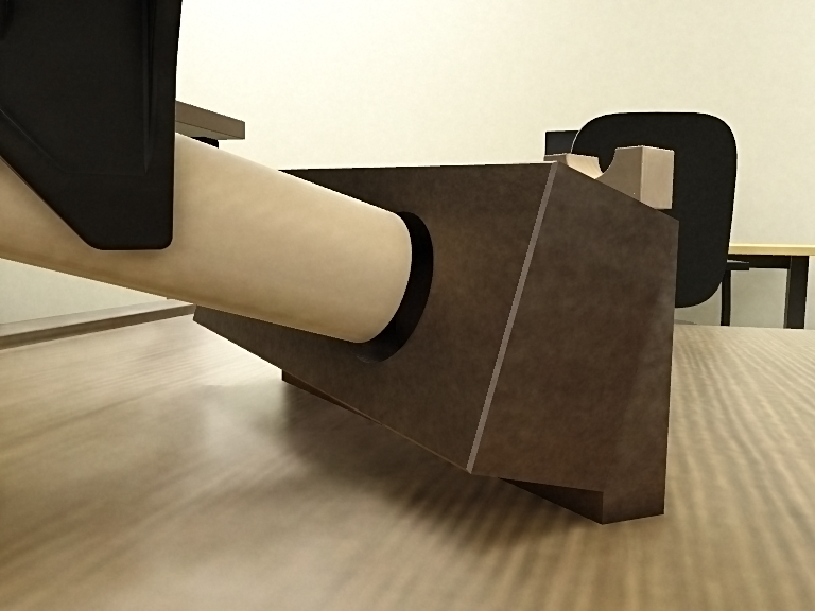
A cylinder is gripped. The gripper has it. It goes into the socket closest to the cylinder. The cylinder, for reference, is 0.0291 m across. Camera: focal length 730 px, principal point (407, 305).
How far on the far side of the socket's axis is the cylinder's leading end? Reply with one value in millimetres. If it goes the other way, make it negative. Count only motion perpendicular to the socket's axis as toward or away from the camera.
+5

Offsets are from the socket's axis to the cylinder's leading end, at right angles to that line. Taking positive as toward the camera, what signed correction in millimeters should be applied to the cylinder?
+5 mm

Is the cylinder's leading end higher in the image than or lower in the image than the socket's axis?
higher

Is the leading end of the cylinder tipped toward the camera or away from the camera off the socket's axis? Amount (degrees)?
0 degrees

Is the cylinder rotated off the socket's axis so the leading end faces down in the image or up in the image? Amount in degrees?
0 degrees
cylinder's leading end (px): (371, 276)
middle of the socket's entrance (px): (384, 286)
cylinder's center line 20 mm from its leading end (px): (289, 252)
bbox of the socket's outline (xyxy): [342, 211, 433, 362]
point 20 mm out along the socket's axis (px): (301, 261)
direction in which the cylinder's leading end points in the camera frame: [0.79, 0.23, 0.56]
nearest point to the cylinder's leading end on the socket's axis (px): (381, 285)
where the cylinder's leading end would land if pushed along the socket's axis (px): (374, 278)
